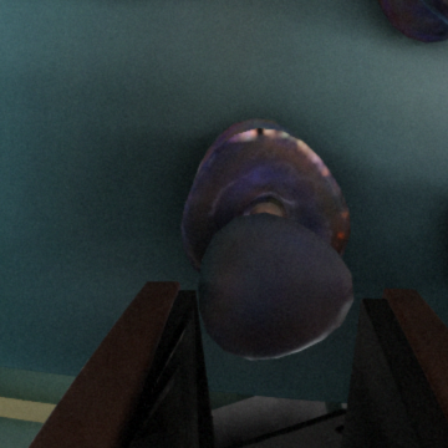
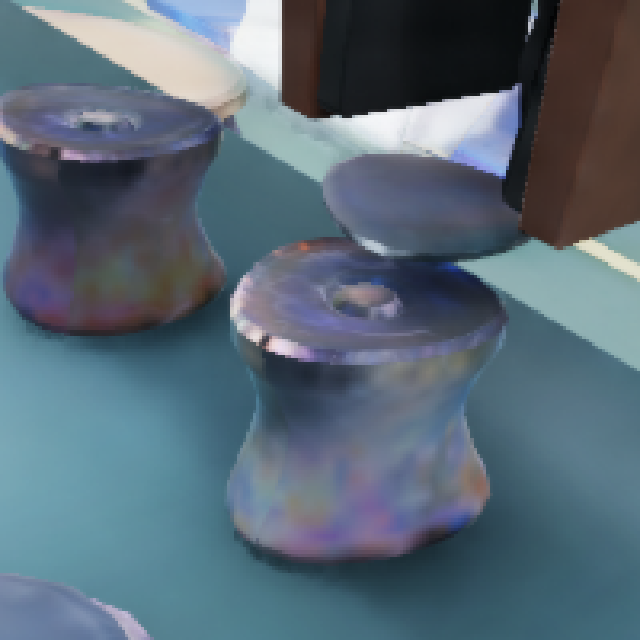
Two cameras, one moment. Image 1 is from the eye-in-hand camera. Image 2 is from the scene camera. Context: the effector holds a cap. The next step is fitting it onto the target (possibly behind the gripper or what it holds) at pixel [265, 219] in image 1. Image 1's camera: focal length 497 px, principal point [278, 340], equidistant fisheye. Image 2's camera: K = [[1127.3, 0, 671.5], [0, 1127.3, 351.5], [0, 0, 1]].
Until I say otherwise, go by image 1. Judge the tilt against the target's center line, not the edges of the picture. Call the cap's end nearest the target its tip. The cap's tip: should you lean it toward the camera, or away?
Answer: toward
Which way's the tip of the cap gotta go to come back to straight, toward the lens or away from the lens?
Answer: Toward
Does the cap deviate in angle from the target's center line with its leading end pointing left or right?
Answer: Right
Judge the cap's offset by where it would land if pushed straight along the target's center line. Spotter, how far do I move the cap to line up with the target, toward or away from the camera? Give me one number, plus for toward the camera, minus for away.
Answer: +8 mm
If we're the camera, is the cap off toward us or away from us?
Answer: away from us
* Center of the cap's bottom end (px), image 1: [271, 288]
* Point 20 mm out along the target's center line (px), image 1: [276, 270]
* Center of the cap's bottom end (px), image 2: [430, 211]
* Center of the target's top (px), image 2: [367, 292]
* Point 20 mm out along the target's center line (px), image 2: [382, 64]
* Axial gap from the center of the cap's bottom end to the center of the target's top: 6 mm
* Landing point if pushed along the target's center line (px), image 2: [425, 267]
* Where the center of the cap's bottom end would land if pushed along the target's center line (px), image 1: [268, 273]
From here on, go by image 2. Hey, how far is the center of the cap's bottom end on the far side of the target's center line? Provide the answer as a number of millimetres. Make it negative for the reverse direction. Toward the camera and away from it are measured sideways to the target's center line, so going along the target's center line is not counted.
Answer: 6
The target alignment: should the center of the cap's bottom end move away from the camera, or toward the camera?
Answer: Toward
